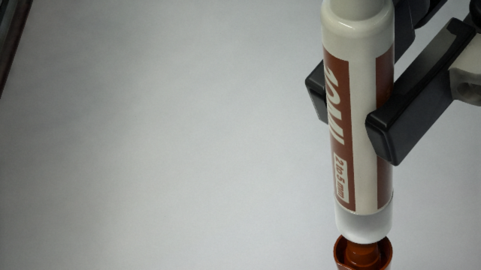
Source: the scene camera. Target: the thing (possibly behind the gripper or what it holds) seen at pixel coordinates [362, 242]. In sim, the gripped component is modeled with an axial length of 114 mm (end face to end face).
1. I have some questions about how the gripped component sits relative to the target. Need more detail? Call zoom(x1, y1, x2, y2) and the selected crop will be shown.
zoom(300, 140, 420, 260)
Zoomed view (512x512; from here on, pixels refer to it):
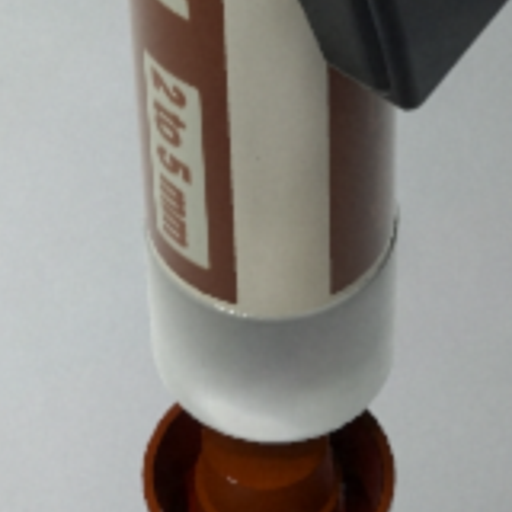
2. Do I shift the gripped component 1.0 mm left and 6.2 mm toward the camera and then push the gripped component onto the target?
Yes. It's already straight, so go ahead.
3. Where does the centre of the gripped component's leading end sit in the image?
x=274, y=340
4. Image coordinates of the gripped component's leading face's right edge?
x=397, y=335
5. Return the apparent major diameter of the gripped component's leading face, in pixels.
245 px
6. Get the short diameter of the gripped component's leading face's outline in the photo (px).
204 px
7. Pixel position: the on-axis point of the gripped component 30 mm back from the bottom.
x=265, y=96
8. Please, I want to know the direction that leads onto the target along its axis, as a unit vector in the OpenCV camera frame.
[0.14, 0.63, 0.76]
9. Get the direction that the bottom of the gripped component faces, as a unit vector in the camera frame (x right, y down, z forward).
[0.13, 0.62, 0.77]
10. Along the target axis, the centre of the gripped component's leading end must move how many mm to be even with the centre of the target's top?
3.0 mm
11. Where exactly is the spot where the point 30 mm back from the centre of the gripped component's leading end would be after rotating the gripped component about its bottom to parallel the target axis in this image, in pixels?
x=259, y=91
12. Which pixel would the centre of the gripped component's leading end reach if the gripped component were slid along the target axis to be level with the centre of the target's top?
x=275, y=363
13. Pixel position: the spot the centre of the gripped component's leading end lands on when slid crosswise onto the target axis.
x=264, y=412
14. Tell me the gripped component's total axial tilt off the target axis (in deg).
1 deg
